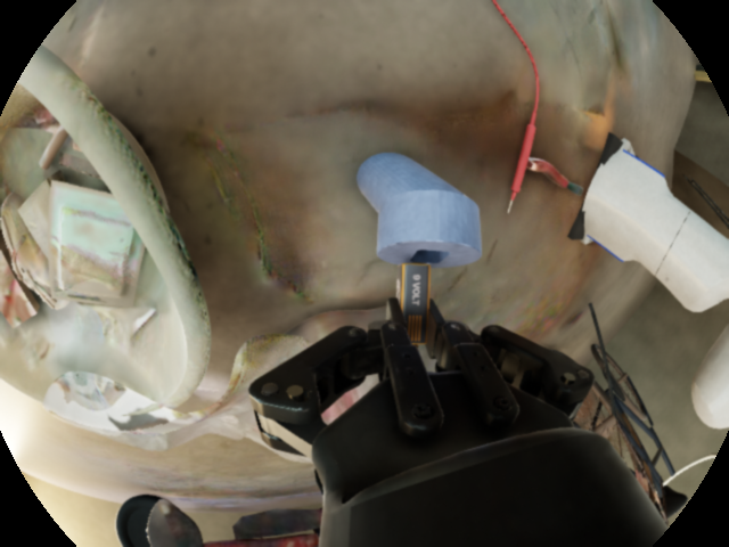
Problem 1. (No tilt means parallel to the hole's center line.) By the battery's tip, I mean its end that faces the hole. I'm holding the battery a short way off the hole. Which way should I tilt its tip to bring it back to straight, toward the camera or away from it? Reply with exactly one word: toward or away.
away
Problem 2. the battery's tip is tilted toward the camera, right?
yes
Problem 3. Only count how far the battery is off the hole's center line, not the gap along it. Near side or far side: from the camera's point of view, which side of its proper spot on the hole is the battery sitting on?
Far side
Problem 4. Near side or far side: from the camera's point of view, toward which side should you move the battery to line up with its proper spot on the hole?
Near side
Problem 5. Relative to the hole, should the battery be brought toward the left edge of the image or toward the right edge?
It should be brought toward the right edge.
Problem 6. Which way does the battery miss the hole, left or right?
left
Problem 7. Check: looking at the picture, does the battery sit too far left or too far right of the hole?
Too far left
